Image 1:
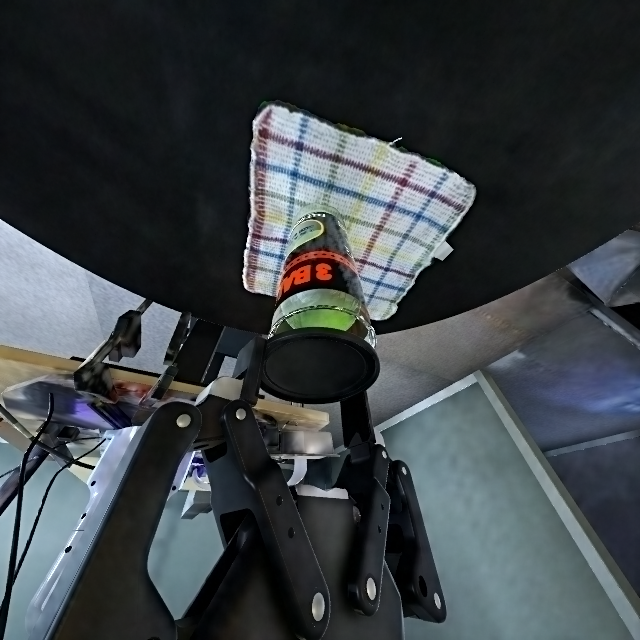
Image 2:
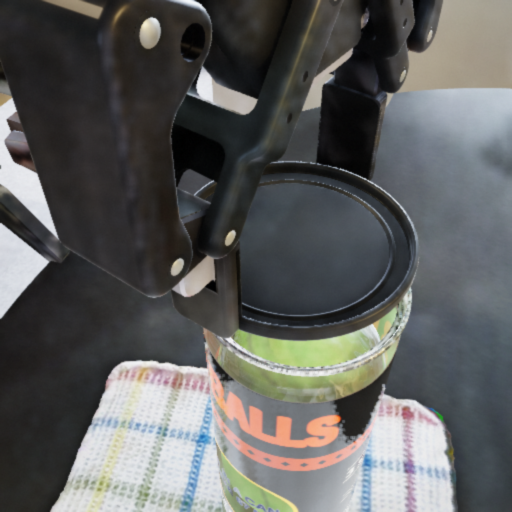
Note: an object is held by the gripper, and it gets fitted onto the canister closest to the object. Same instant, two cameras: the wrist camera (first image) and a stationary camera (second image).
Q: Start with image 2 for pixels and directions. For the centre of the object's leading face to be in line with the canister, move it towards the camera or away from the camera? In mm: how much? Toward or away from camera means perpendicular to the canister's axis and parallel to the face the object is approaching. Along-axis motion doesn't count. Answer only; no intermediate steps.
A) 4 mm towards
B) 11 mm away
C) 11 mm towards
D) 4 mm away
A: A
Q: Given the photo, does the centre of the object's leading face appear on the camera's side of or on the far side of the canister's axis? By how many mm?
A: 4 mm to the far side
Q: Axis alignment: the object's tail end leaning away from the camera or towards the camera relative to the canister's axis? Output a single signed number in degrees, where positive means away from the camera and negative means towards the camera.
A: 0
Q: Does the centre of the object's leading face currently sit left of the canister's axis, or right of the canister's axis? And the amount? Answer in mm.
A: 4 mm left
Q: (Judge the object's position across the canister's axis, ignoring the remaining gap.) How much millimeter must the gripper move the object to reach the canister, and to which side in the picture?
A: 4 mm to the right
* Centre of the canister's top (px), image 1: (321, 348)
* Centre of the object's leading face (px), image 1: (315, 369)
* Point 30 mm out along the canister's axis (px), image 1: (323, 389)
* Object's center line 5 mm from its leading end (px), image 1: (315, 375)
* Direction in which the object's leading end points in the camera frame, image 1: [-0.02, -0.70, 0.72]
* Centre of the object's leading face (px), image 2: (293, 244)
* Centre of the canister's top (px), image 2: (303, 281)
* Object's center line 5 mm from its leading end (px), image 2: (294, 233)
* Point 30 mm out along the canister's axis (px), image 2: (309, 216)
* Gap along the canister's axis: 14 mm
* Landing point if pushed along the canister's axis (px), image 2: (291, 273)
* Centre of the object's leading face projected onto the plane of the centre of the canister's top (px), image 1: (315, 351)
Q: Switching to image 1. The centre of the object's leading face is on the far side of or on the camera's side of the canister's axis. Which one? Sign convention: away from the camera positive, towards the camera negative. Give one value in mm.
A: +3
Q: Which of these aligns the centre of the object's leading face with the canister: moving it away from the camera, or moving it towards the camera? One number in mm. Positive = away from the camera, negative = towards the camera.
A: -3
